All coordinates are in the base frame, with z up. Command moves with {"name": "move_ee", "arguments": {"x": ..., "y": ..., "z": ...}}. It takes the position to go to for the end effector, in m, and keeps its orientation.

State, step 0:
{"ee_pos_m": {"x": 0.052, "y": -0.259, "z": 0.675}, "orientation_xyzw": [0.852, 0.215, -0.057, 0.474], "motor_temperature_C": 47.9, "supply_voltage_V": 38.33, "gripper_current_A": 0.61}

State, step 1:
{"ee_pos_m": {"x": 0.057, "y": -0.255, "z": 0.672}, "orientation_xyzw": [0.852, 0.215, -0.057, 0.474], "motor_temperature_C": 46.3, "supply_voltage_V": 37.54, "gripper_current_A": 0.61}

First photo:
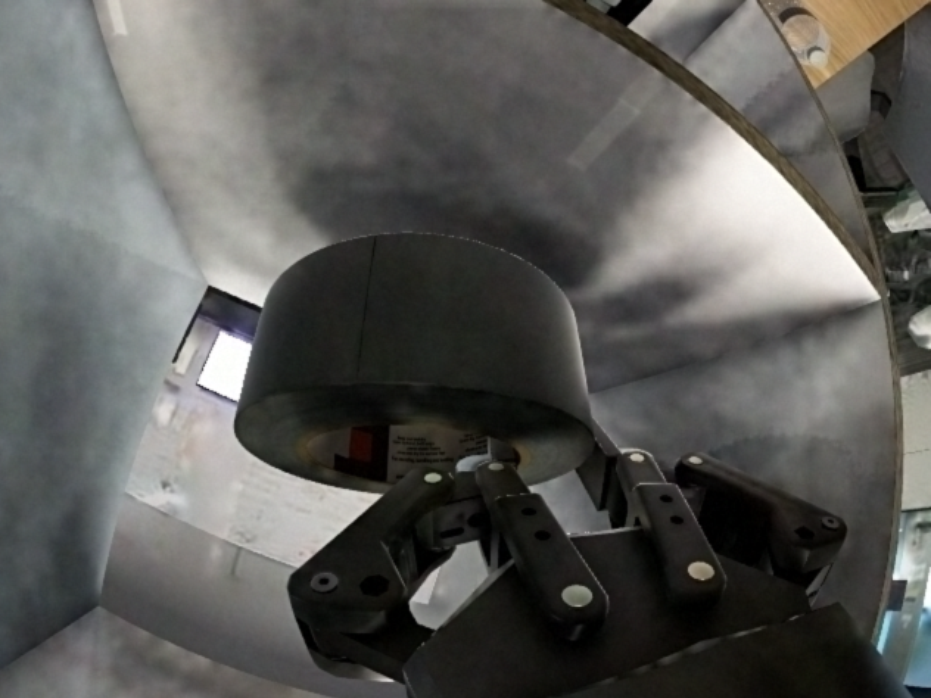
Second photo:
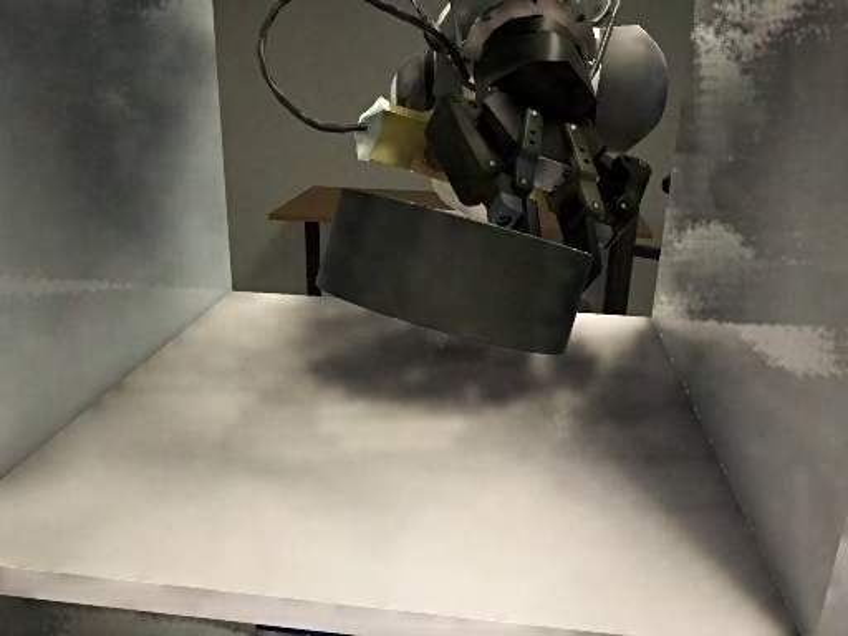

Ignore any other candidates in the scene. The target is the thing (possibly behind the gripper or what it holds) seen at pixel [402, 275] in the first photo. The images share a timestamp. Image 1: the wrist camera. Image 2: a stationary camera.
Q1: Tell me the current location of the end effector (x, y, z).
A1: {"x": 0.057, "y": -0.255, "z": 0.672}
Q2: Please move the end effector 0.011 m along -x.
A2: {"name": "move_ee", "arguments": {"x": 0.046, "y": -0.255, "z": 0.672}}
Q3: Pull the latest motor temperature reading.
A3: 46.3 C
